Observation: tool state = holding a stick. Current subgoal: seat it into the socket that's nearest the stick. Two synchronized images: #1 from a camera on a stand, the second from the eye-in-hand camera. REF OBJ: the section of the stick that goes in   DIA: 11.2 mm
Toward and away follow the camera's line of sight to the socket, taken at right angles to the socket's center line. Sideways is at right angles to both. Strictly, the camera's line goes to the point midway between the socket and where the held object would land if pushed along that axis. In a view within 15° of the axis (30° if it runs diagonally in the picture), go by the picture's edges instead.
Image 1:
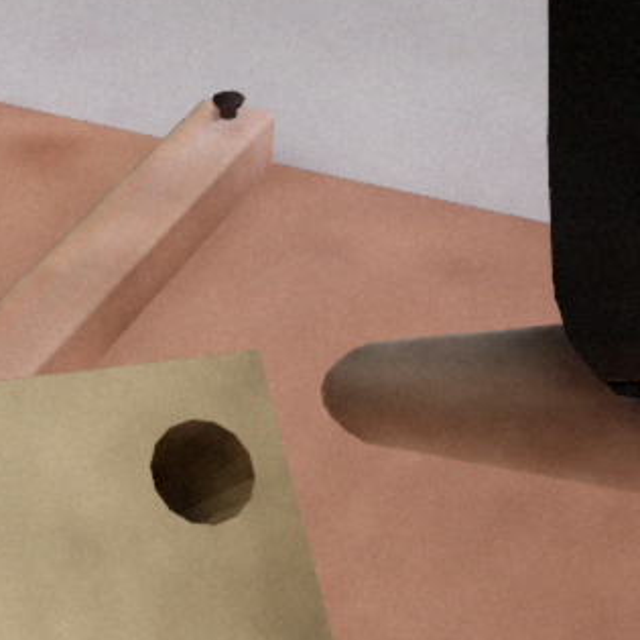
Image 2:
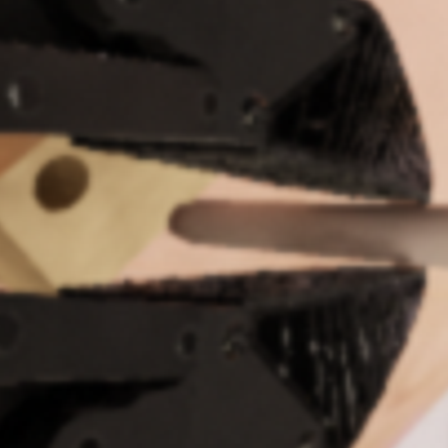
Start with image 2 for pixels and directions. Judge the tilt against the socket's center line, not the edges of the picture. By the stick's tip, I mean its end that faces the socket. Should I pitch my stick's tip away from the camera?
Yes.
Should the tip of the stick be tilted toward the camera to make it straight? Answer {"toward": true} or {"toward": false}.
{"toward": false}
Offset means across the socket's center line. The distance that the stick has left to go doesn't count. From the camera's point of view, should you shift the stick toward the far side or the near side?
The far side
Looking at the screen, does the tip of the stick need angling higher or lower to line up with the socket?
Higher
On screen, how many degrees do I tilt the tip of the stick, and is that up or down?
15°, up
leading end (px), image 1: (354, 392)
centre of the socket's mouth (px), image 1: (202, 471)
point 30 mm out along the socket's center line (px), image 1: (320, 407)
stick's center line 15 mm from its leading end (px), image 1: (462, 397)
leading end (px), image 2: (178, 220)
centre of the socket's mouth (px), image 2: (62, 183)
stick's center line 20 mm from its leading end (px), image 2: (278, 226)
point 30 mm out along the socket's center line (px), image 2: (179, 224)
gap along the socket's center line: 31.7 mm
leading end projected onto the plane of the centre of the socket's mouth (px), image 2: (52, 177)
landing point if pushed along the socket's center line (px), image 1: (222, 463)
